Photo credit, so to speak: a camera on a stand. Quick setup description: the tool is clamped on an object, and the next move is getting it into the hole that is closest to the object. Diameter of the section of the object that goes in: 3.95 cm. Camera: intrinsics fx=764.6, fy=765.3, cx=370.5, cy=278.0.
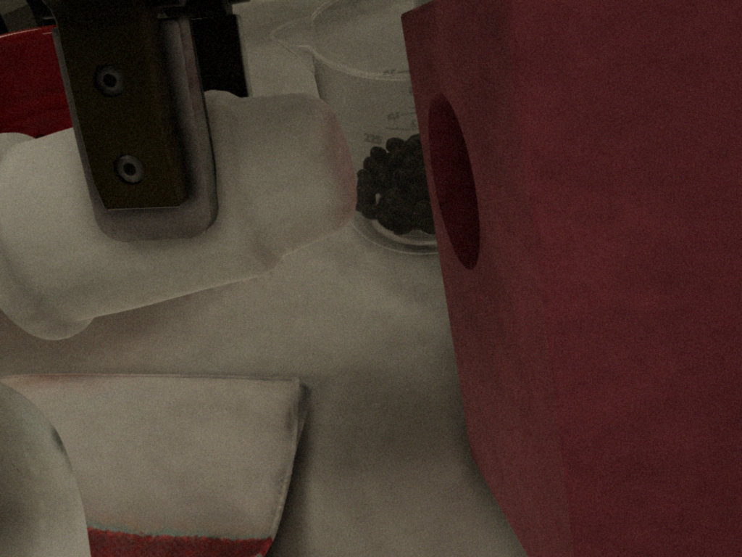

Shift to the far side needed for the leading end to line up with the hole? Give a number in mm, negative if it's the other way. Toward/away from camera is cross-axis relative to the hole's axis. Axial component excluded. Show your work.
Leading end at (344, 156), hole at (452, 182)
Gap along the axis ≈ 25.8 mm
Pushed straight in, it lands at (466, 132)
Its miss has a component of 22.7 px to the near side
Scale that way ≈ 1.04 px/mm
Offset = 22.7 / 1.04 = 21.8 mm
Final answer: 21.8
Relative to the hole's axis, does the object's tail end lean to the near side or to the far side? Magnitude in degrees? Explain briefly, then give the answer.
If it were straight, the object would be seen about 85° from end-on
It's seen about 99° from end-on
Its tail end leans 99 - 85 = 14° to the far side, so its leading end points to the near side
Final answer: 14° to the far side
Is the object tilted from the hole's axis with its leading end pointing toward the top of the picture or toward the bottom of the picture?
up
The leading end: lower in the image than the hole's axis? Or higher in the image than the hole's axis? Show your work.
Leading end at (344, 156), hole at (452, 182)
Gap along the axis ≈ 25.8 mm
Pushed straight in, it lands at (466, 132)
Its miss has a component of 46.1 px toward the top of the picture
Scale that way ≈ 4.54 px/mm
Offset = 46.1 / 4.54 = 10.2 mm
Final answer: higher
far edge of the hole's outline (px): (434, 183)
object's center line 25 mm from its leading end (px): (230, 186)
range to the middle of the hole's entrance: 18.4 cm
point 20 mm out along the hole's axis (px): (369, 199)
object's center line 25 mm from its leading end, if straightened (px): (223, 180)
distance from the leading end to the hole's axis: 24.0 mm
